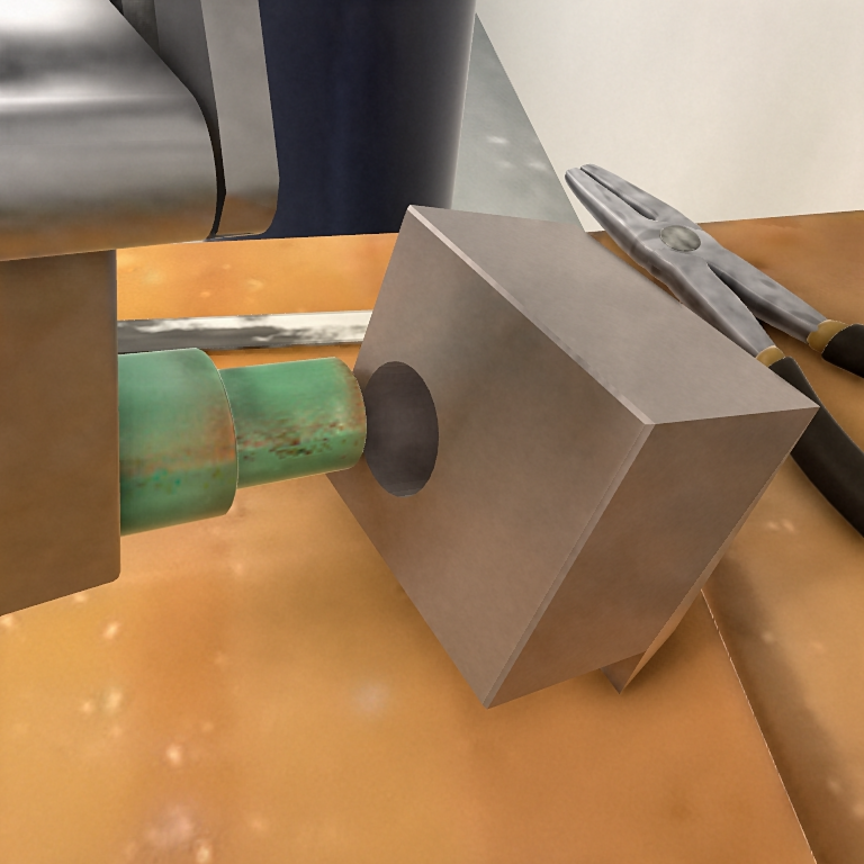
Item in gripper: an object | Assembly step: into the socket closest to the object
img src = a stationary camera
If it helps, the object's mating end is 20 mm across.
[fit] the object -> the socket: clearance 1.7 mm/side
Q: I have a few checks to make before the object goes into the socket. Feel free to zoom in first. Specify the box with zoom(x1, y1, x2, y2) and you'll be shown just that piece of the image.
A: zoom(10, 160, 540, 690)
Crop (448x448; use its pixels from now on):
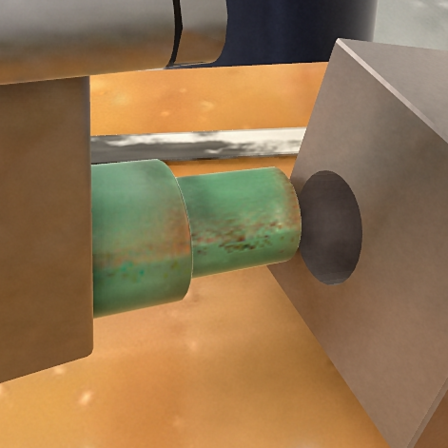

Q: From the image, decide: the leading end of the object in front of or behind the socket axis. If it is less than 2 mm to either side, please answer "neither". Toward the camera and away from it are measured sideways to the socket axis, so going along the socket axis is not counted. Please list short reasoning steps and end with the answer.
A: Leading end at (279, 214), socket at (326, 228)
Gap along the axis ≈ 5.4 mm
Pushed straight in, it lands at (301, 212)
Its miss has a component of 24.0 px away from the viewer
Scale that way ≈ 2.67 px/mm
Offset = 24.0 / 2.67 = 9.0 mm
So: Behind

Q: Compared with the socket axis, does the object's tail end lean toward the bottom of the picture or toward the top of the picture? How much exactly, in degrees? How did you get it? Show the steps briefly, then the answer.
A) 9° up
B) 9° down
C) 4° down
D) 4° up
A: Leading end at (279, 214)
30 mm back along its center line: (136, 236)
If it were straight, that would be at (139, 223)
The difference has a component of 12.2 px toward the bottom of the picture
At about 5.41 px/mm, that's 12.2 / 5.41 = 2.3 mm
Its tail end leans asin(2.3 / 30) = 4° that way, so its leading end points toward the top of the picture
So: C

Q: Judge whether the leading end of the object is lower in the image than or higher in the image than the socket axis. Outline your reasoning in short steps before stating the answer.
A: Leading end at (279, 214), socket at (326, 228)
Gap along the axis ≈ 5.4 mm
Pushed straight in, it lands at (301, 212)
Its miss has a component of 17.4 px toward the top of the picture
Scale that way ≈ 4.78 px/mm
Offset = 17.4 / 4.78 = 3.6 mm
So: Higher

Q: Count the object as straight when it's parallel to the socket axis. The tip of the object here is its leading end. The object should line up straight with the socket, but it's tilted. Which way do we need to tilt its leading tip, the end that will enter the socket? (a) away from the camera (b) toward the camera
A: a

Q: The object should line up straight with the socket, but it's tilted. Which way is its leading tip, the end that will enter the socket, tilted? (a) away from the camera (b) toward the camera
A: b
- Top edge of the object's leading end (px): (272, 166)
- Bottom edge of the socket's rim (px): (331, 285)
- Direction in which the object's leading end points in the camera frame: [0.83, -0.15, 0.54]
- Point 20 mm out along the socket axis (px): (239, 235)
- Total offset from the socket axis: 9.7 mm
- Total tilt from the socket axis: 6°
